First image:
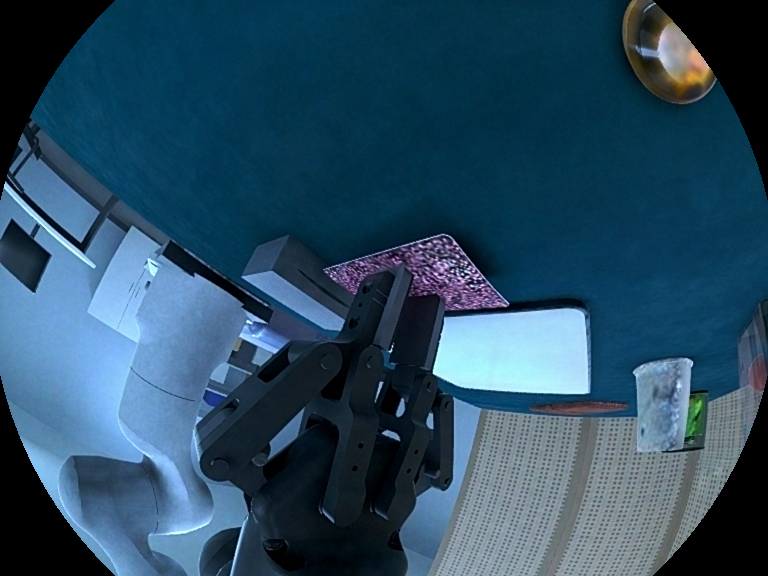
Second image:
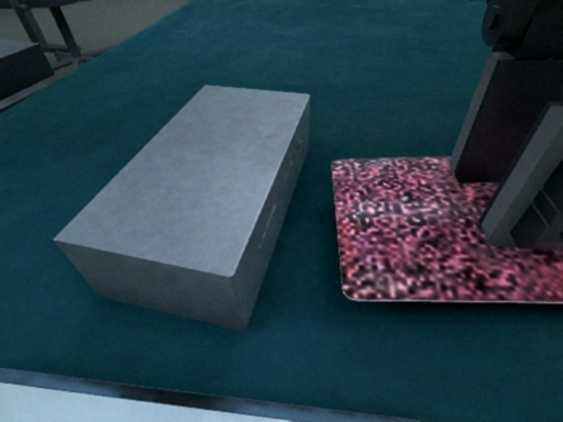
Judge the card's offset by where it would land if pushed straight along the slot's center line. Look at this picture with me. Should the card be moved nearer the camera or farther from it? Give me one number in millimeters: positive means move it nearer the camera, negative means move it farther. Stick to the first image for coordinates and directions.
+7.9 mm
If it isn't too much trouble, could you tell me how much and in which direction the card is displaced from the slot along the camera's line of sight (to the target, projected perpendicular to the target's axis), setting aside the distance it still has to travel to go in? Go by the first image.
7.9 mm away from the camera
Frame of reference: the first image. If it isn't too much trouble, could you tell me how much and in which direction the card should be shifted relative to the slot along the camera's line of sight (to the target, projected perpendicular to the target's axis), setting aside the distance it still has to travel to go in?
7.9 mm toward the camera
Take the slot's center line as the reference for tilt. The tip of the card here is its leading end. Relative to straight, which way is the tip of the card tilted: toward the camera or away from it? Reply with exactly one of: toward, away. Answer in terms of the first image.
away
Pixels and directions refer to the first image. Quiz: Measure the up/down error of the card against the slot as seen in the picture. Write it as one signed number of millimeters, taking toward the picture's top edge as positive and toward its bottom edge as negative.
-1.0 mm
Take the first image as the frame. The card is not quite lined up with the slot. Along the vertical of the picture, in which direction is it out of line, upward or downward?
Downward
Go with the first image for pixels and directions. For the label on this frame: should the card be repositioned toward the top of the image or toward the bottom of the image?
Top
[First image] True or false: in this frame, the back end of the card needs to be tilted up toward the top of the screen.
False
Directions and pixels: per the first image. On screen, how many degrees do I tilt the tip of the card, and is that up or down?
3°, up
